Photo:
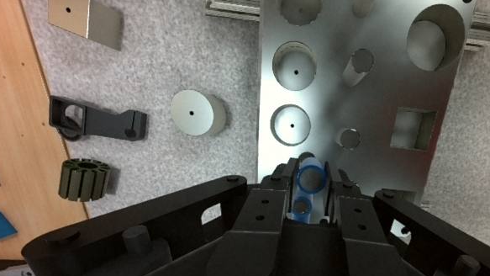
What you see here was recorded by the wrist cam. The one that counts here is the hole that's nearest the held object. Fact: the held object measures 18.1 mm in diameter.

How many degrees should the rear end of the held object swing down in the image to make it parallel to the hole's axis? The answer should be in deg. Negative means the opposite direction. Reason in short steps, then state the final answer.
Leading end at (310, 166)
50 mm back along its center line: (311, 176)
If it were straight, that would be at (308, 182)
The difference has a component of 6.0 px up in the image
At about 1.44 px/mm, that's 6.0 / 1.44 = 4.2 mm
Its rear end leans asin(4.2 / 50) = 5° that way, so its leading end points down in the image
Final answer: 5

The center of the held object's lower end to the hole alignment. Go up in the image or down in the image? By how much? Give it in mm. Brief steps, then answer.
Leading end at (310, 166), hole at (306, 161)
Gap along the axis ≈ 18.7 mm
Pushed straight in, it lands at (311, 163)
Its miss has a component of 2.0 px down in the image
Scale that way ≈ 0.97 px/mm
Offset = 2.0 / 0.97 = 2.1 mm
Final answer: Up, 2.1 mm

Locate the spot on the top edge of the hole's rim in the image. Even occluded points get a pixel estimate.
(306, 152)
